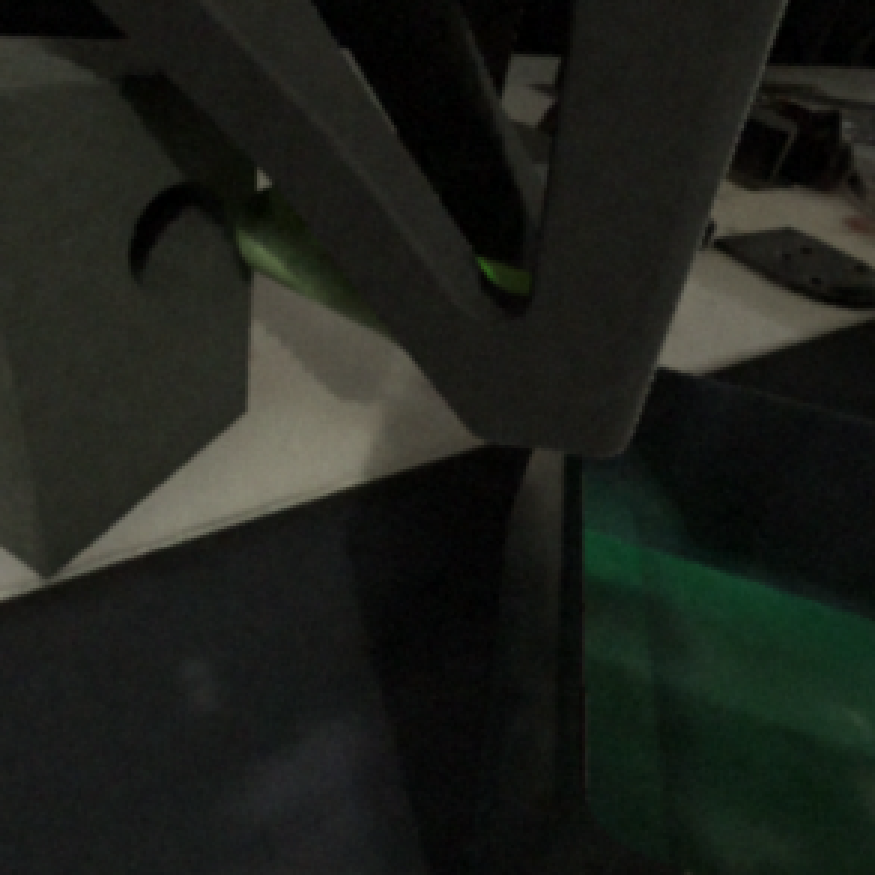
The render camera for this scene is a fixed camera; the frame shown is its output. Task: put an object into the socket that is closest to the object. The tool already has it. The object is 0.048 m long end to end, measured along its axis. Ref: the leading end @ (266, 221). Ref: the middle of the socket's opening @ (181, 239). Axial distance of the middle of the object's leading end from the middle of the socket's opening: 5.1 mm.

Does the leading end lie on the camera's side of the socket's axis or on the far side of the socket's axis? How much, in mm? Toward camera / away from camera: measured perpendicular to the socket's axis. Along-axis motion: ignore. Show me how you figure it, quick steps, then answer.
Leading end at (266, 221), socket at (181, 239)
Gap along the axis ≈ 5.1 mm
Pushed straight in, it lands at (238, 211)
Its miss has a component of 42.6 px away from the camera
Scale that way ≈ 4.52 px/mm
Offset = 42.6 / 4.52 = 9.4 mm
Answer: 9.4 mm to the far side

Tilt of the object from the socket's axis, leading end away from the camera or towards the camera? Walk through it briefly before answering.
If it were straight, the object would be seen about 57° from end-on
It's seen about 44° from end-on
Its back end leans 57 - 44 = 13° towards the camera, so its leading end points away from the camera
Answer: away

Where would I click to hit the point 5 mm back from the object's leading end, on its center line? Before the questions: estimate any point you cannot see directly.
(289, 231)
